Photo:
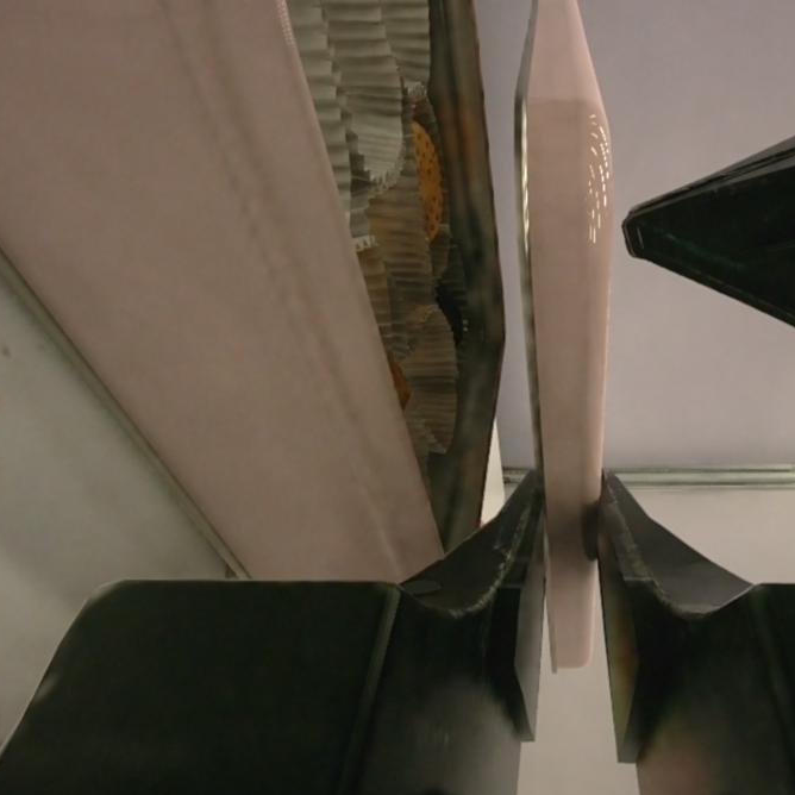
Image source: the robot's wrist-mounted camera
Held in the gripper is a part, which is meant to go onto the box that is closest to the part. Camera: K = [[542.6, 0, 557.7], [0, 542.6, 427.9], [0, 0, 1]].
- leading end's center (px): [544, 332]
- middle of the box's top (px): [464, 254]
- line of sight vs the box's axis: 80°
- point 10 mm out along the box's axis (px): [494, 253]
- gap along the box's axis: 26 mm
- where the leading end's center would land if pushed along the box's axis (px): [472, 332]
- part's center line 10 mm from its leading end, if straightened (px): [571, 332]
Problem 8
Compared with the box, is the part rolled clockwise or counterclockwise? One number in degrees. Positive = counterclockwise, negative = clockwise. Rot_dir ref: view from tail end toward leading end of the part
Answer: 1
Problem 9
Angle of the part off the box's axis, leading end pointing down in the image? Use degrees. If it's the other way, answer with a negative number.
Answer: 1
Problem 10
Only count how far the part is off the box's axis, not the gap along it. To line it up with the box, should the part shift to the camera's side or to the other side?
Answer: the camera's side
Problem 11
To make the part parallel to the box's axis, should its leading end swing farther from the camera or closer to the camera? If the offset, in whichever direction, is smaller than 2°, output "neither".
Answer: neither
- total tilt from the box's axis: 1°
